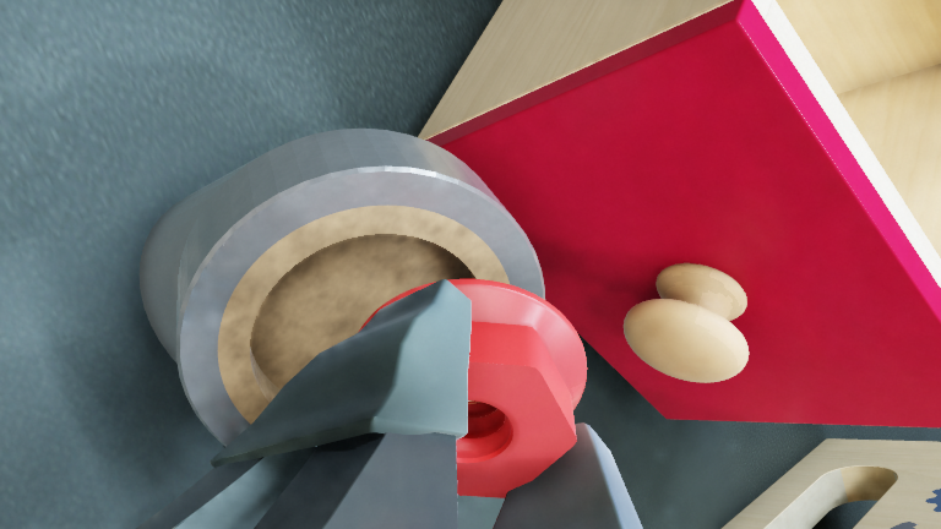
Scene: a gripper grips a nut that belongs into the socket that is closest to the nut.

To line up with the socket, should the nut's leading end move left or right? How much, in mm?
left, 11.8 mm

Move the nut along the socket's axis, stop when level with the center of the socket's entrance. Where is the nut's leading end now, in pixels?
[438, 313]

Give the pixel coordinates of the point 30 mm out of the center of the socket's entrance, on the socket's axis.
[417, 463]

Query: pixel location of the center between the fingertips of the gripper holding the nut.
[488, 371]

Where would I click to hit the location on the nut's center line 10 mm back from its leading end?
[467, 419]

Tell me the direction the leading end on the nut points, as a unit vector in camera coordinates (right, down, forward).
[0.01, -0.59, 0.81]

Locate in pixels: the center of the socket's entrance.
[374, 342]

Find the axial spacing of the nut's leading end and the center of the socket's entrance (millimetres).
16.7 mm

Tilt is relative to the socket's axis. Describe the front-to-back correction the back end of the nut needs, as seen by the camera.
Leaning toward the camera

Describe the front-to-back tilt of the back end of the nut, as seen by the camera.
Leaning away from the camera

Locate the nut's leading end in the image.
[467, 370]

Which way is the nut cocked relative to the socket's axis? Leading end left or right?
right

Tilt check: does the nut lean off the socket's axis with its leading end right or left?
right
